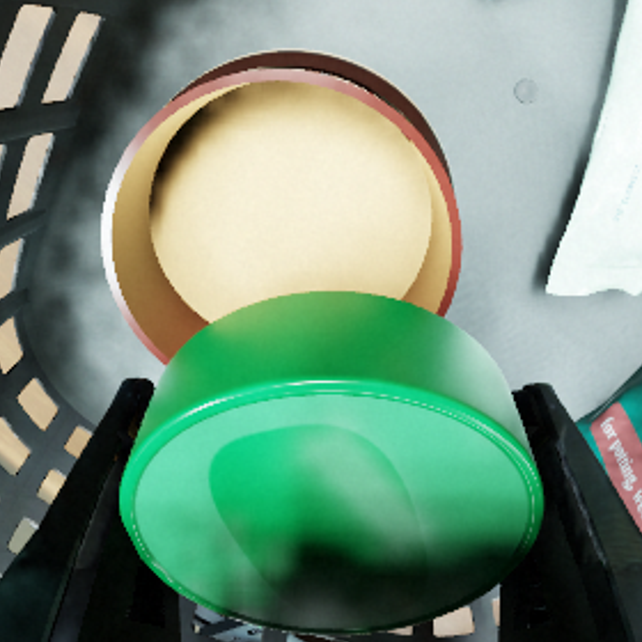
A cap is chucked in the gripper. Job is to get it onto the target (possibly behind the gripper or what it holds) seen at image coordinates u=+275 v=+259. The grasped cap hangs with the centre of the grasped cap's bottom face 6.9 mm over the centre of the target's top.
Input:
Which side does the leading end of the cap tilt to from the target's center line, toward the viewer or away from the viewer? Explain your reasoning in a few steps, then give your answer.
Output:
If it were straight, the cap would be seen about 43° from end-on
It's seen about 46° from end-on
Its back end leans 46 - 43 = 3° away from the viewer, so its leading end points toward the viewer
Final answer: Toward
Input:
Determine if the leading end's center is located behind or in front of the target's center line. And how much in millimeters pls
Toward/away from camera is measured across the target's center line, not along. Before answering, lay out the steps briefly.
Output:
Leading end at (332, 456), target at (275, 259)
Gap along the axis ≈ 6.9 mm
Pushed straight on, it lands at (332, 432)
Its miss has a component of 165.8 px away from the viewer
Scale that way ≈ 4.93 px/mm
Offset = 165.8 / 4.93 = 33.6 mm
Final answer: Behind, 33.6 mm
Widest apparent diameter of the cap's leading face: 365 px
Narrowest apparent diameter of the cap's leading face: 266 px
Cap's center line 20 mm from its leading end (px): (331, 547)
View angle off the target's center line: 22°
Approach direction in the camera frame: [0.02, -0.52, 0.85]
